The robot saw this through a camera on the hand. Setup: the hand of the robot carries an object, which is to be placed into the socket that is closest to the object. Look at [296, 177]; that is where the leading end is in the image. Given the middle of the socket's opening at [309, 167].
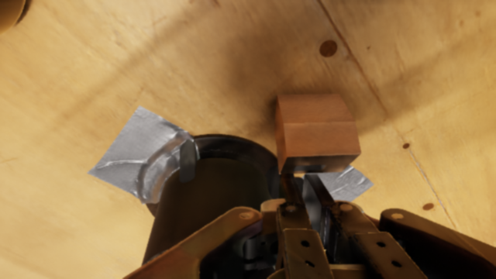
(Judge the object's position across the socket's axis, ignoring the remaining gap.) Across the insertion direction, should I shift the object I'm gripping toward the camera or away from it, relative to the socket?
I should shift it toward the camera.
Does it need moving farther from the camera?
No.
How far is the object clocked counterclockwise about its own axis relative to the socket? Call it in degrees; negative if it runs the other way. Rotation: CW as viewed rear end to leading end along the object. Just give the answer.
11.7
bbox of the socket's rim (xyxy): [293, 164, 326, 170]
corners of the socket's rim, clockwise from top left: [296, 165], [326, 164], [322, 169], [293, 170]
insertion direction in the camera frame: [-0.05, -0.92, 0.38]
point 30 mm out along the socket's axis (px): [316, 225]
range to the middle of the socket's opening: 16.9 cm
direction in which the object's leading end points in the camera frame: [0.01, -0.93, 0.37]
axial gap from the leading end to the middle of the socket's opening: 1.9 mm
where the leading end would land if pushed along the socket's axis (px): [295, 174]
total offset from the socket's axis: 12.5 mm
